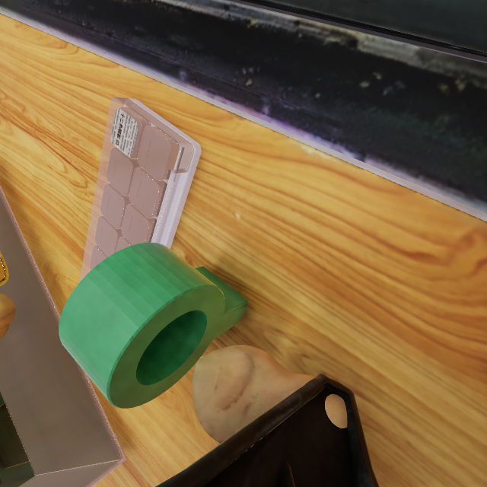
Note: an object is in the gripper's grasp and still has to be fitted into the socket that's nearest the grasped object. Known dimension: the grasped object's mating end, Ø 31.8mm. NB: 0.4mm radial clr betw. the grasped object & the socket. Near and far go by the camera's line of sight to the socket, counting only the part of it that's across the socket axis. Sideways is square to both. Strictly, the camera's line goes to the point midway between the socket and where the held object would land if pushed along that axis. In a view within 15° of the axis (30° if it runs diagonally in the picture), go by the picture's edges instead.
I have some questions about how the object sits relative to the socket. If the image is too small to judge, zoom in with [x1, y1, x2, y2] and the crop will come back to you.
[60, 257, 290, 487]
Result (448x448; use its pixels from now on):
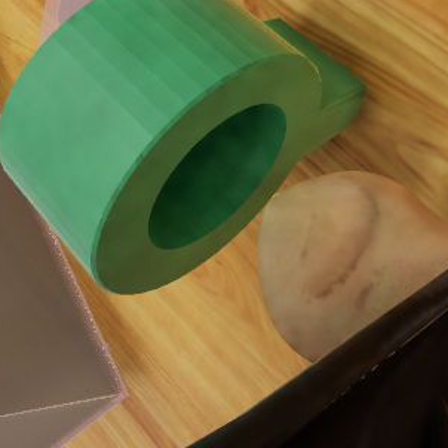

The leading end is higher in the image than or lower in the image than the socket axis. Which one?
Higher

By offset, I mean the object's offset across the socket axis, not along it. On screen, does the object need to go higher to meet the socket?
No

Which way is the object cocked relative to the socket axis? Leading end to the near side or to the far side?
Near side

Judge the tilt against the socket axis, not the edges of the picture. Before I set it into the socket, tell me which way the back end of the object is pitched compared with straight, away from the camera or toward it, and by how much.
Away from the camera by 7°

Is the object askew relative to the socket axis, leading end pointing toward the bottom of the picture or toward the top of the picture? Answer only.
Down

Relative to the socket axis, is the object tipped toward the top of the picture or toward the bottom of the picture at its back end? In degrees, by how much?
Up, 6°
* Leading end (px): [269, 203]
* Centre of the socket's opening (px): [222, 176]
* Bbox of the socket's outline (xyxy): [147, 104, 286, 249]
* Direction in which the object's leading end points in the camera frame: [-0.82, -0.49, 0.30]
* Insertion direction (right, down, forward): [-0.74, -0.51, 0.45]

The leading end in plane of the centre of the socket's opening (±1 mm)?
No
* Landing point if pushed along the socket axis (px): [230, 166]
